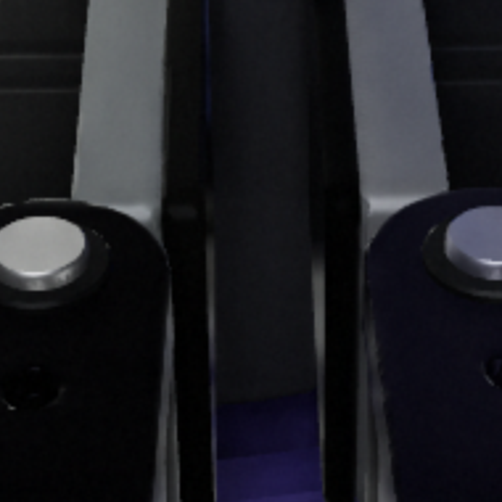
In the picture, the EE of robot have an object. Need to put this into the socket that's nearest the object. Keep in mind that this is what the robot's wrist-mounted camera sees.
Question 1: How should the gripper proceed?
Shift the object 1.0 mm towards the camera. Then guide it straight in.
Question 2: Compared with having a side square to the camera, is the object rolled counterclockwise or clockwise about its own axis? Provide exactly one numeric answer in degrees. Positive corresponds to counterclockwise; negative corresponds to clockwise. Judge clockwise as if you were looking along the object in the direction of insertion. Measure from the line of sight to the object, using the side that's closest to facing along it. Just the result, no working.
10
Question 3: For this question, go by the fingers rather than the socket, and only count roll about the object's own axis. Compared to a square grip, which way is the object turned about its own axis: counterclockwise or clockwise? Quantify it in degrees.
11 degrees counterclockwise
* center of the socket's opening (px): (254, 411)
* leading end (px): (251, 369)
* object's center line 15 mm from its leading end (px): (246, 195)
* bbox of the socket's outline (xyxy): [168, 362, 343, 464]
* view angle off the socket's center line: 53 degrees
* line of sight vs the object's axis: 54 degrees
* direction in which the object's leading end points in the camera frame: [0.02, 0.87, 0.50]
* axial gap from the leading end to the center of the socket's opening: 3.0 mm
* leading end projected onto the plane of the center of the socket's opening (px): (252, 403)
